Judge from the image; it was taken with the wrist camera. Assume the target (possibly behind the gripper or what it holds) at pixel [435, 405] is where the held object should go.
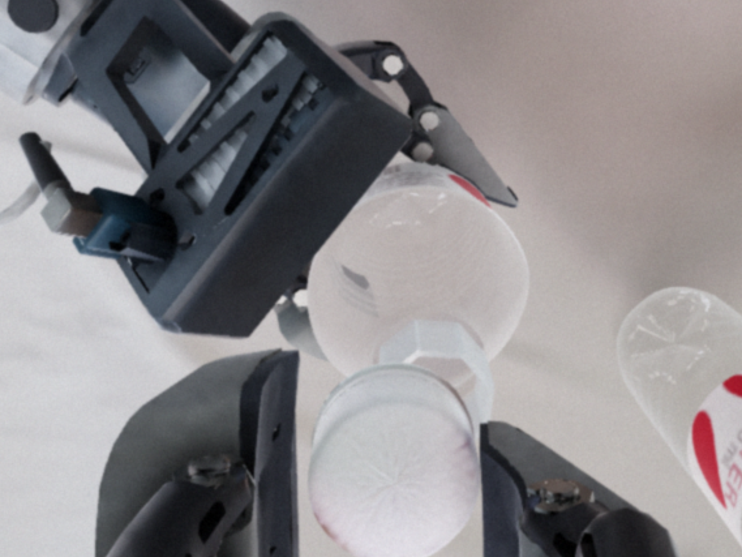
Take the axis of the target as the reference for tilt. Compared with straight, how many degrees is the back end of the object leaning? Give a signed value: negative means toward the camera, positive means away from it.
-8°
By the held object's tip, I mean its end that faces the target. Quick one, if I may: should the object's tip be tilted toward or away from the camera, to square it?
Toward
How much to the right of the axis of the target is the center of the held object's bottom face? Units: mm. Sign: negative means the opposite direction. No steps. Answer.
-9
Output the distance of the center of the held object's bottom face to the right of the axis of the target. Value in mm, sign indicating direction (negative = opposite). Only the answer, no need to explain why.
-9
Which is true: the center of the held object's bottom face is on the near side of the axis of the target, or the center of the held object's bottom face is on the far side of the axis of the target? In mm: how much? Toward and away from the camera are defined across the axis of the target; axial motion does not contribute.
1 mm to the far side
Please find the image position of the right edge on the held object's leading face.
x=473, y=433
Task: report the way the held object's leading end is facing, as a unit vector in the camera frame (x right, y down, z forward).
[-0.08, -0.04, 1.00]
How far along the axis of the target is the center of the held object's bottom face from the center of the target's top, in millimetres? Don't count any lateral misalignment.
10 mm
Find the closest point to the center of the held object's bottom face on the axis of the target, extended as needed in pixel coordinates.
x=438, y=431
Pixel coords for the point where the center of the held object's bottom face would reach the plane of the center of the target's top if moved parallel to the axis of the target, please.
x=392, y=415
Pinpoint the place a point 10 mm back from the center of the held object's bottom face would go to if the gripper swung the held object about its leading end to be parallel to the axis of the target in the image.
x=394, y=470
